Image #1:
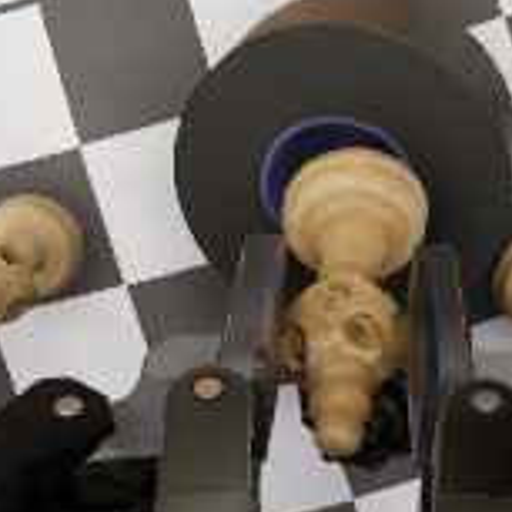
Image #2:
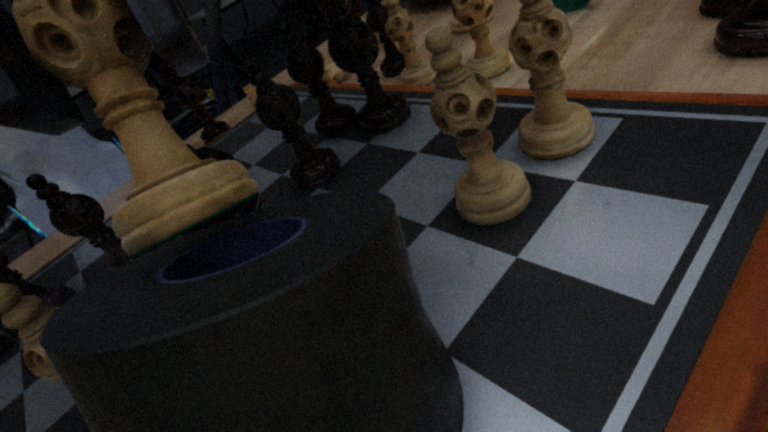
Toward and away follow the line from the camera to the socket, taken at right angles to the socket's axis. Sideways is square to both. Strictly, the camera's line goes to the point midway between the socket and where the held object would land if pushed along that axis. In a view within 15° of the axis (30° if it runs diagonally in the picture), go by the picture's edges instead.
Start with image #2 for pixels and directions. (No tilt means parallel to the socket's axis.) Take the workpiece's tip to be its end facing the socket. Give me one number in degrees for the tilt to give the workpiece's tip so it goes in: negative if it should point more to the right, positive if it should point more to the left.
+8°
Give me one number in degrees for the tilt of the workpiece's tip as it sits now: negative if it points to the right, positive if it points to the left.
-8°
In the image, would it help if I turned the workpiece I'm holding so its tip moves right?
No
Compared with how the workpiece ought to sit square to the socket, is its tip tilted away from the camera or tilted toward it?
Toward it
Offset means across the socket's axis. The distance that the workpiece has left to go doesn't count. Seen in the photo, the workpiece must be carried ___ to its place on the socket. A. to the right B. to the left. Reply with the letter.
A
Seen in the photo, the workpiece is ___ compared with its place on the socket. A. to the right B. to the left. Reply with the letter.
B
